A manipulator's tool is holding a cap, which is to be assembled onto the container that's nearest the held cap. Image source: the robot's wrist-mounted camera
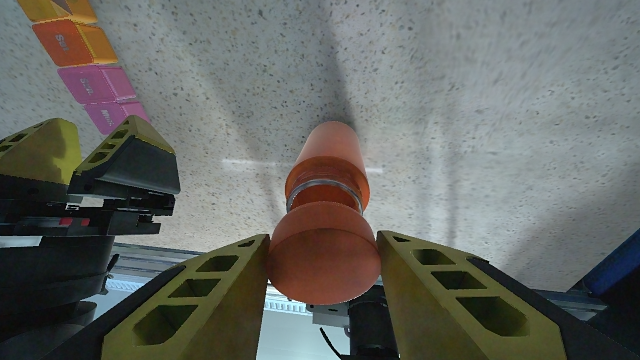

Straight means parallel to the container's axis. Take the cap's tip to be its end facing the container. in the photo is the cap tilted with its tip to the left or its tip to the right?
left
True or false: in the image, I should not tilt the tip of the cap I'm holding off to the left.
True
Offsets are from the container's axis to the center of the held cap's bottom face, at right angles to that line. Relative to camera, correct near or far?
Near
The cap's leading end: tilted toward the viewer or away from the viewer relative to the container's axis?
Away
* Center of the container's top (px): (323, 213)
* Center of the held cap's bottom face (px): (322, 240)
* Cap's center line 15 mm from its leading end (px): (323, 266)
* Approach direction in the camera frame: [0.11, -0.49, 0.86]
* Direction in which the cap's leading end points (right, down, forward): [-0.02, -0.47, 0.88]
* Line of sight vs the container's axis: 40°
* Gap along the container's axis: 9 mm
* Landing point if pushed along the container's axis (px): (324, 228)
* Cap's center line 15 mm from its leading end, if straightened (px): (319, 266)
